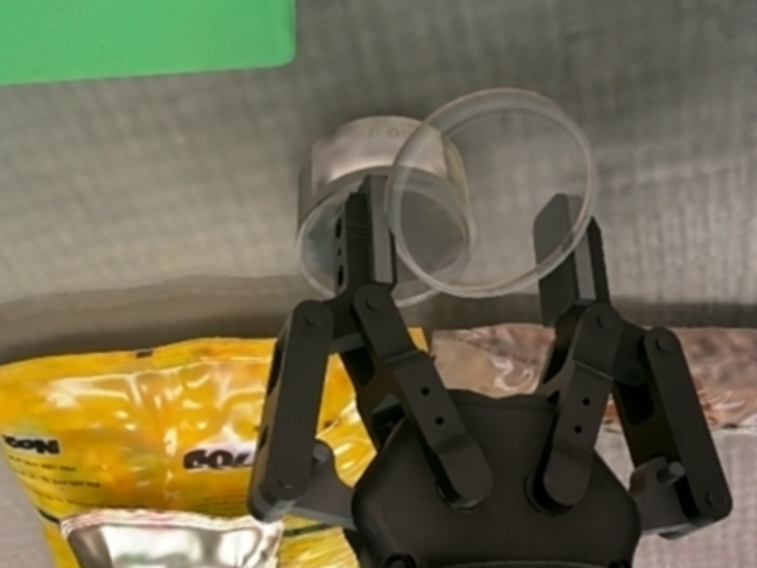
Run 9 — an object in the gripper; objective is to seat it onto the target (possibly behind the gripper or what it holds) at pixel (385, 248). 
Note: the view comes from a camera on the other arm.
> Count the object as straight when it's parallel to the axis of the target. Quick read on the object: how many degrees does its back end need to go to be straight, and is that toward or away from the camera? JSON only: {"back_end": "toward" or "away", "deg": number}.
{"back_end": "away", "deg": 19}
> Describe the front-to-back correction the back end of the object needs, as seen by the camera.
Leaning away from the camera
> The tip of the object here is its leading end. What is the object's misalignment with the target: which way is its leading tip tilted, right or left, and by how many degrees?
Left, 12 degrees
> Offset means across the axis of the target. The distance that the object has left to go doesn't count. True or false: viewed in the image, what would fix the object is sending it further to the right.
False
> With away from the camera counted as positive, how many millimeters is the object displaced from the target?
-28.8 mm
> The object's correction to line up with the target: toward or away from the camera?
Away
